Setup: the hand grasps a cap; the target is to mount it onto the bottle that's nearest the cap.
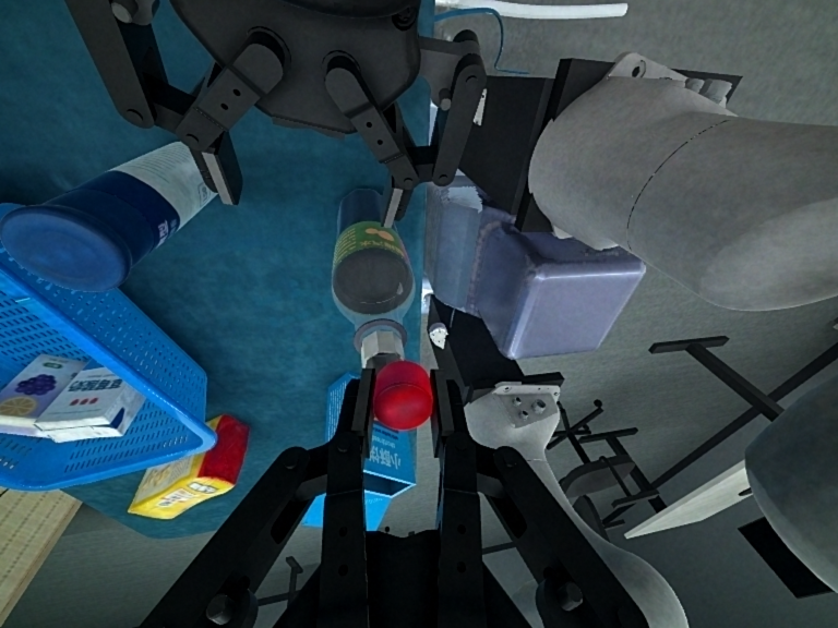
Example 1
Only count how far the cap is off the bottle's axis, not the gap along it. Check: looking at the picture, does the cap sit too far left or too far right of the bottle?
Too far right
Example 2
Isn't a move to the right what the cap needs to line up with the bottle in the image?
No
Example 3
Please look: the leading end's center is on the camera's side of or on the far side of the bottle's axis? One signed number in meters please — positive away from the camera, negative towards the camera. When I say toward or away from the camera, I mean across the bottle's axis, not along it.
0.005
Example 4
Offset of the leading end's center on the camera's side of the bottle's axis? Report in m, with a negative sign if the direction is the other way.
-0.005
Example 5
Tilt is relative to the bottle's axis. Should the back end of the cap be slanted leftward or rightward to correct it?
It should be slanted rightward.
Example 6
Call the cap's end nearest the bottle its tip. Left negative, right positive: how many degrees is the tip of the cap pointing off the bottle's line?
5.6°
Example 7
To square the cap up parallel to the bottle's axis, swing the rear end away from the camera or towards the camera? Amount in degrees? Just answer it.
18.7° away
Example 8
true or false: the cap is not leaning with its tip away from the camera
false
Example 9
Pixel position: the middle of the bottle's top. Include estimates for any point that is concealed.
[383, 365]
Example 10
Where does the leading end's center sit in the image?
[402, 384]
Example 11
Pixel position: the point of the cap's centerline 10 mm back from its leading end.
[403, 396]
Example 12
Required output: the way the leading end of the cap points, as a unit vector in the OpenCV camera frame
[-0.07, -0.36, 0.93]
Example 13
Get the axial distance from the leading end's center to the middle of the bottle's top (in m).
0.011
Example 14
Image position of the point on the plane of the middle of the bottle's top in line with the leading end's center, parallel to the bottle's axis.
[400, 368]
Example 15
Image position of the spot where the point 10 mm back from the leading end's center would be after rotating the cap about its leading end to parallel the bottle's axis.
[405, 400]
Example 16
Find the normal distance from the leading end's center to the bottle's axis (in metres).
0.010
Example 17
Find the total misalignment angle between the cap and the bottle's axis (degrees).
19.5
